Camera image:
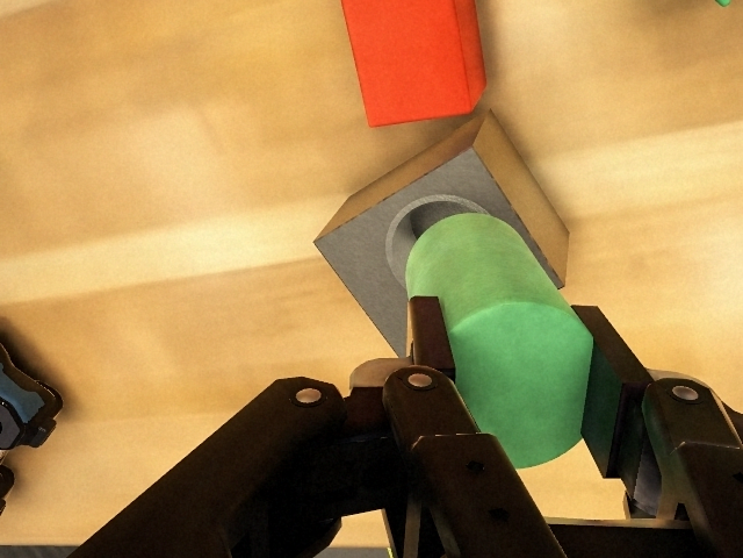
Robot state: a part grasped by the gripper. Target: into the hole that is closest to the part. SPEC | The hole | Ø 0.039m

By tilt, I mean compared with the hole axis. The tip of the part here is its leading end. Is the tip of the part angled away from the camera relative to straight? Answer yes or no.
yes
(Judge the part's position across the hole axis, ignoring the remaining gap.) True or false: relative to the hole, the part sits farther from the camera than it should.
False
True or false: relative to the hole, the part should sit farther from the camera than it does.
True
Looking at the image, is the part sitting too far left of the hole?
No
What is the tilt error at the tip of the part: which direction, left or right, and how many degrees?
Left, 12.3°
